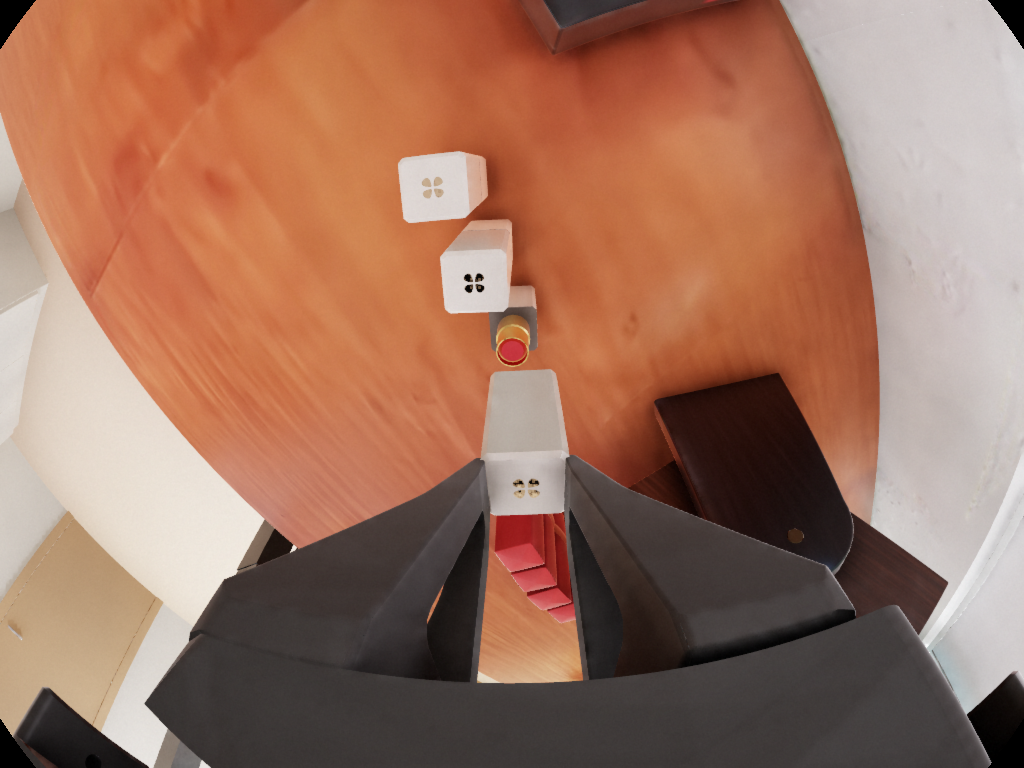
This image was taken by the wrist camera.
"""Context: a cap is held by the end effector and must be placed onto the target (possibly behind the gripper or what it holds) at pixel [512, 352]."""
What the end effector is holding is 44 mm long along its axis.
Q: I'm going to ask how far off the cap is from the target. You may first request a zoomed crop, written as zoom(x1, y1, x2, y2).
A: zoom(390, 320, 590, 520)
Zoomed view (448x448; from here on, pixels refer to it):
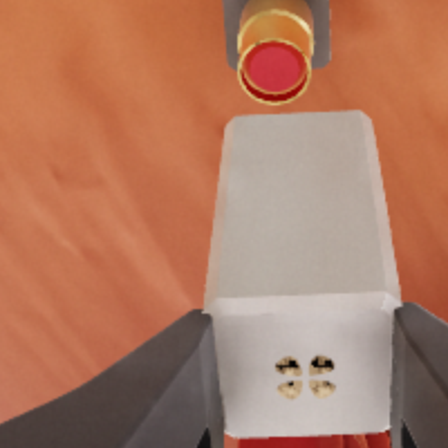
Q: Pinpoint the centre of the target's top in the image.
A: (274, 72)
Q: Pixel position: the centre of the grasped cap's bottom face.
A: (301, 176)
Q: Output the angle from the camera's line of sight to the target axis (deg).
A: 25°
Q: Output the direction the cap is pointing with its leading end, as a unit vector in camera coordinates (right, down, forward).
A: [0.01, -0.48, 0.88]
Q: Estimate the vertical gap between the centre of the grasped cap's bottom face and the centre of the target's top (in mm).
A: 32.3 mm
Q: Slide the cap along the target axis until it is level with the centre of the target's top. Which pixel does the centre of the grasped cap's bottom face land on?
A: (300, 82)
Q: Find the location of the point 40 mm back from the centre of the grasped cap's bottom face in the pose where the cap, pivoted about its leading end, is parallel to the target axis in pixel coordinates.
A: (302, 359)
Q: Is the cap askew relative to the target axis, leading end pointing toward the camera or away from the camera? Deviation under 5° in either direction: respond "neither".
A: neither
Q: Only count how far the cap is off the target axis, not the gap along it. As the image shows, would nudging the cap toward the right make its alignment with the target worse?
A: Yes
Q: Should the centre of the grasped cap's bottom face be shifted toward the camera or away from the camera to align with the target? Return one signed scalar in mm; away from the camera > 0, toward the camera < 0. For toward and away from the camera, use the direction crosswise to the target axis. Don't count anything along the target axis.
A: -1.9
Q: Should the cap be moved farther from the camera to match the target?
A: No
